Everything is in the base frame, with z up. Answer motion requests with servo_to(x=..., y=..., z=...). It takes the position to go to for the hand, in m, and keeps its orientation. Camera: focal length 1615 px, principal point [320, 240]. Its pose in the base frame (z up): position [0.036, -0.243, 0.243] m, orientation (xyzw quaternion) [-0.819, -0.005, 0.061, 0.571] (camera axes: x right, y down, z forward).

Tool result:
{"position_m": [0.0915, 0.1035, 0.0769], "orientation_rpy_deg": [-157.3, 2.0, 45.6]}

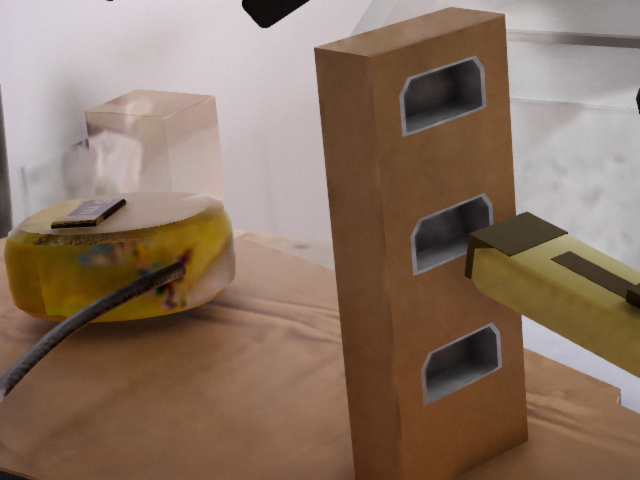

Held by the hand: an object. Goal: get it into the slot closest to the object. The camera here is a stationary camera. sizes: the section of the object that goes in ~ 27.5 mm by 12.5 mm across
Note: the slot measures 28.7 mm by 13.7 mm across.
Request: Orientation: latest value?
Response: [-157.3, 2.0, 45.6]
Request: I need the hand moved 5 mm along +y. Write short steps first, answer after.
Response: Now at [0.0915, 0.1035, 0.0769]
Move by [0.0000, 0.0050, 0.0000]
x: 0.0915 + 0.0000 = 0.0915
y: 0.1035 + 0.0050 = 0.1085
z: 0.0769 + 0.0000 = 0.0769
=> servo_to(x=0.0915, y=0.1085, z=0.0769)
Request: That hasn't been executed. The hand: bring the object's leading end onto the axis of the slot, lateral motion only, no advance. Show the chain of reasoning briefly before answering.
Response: Now at [0.0915, 0.1035, 0.0769]
Move by [-0.0003, -0.0004, 0.0001]
x: 0.0915 - 0.0003 = 0.0912
y: 0.1035 - 0.0004 = 0.1031
z: 0.0769 + 0.0001 = 0.0770
=> servo_to(x=0.0912, y=0.1031, z=0.0770)
